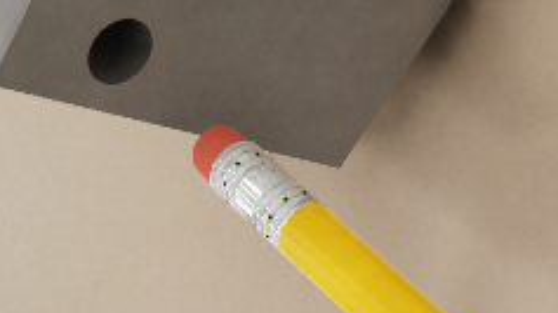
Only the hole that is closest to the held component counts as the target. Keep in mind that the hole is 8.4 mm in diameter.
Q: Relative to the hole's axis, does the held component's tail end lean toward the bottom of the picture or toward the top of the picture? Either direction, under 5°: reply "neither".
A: neither

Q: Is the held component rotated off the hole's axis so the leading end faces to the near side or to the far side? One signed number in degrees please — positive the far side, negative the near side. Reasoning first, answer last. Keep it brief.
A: If it were straight, the held component would be seen about 56° from end-on
It's seen about 49° from end-on
Its tail end leans 56 - 49 = 7° to the near side, so its leading end points to the far side
Final answer: 7

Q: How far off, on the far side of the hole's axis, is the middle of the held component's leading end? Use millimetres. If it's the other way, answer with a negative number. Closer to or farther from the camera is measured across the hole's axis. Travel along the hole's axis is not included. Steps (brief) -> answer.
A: Leading end at (212, 147), hole at (120, 52)
Gap along the axis ≈ 13.3 mm
Pushed straight in, it lands at (141, 77)
Its miss has a component of 32.3 px to the far side
Scale that way ≈ 6.24 px/mm
Offset = 32.3 / 6.24 = 5.2 mm
Final answer: 5.2
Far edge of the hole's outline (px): (139, 71)
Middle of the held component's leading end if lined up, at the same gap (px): (195, 124)
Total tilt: 7°
